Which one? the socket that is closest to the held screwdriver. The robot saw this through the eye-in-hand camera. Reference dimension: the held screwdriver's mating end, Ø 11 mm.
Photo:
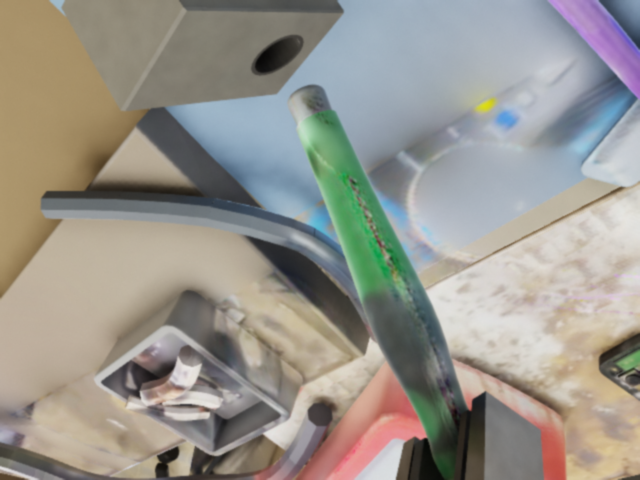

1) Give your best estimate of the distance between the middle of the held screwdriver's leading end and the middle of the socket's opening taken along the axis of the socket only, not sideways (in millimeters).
11.4
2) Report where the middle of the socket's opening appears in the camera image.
x=277, y=55
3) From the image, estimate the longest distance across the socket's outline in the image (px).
52
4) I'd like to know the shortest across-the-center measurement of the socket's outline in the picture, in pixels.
23
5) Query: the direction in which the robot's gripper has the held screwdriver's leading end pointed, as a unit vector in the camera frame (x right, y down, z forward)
[-0.39, -0.90, 0.18]
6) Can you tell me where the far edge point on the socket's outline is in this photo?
x=283, y=64
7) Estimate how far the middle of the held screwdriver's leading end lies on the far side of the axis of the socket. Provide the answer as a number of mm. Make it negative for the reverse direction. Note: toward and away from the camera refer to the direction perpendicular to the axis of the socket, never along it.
0.2
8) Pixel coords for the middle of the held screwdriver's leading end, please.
x=303, y=92
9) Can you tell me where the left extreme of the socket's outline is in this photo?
x=256, y=70
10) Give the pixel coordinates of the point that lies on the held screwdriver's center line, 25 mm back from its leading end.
x=344, y=185
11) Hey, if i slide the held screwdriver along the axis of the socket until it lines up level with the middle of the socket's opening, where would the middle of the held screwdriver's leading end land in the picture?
x=279, y=54
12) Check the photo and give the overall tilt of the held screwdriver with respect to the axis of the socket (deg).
8
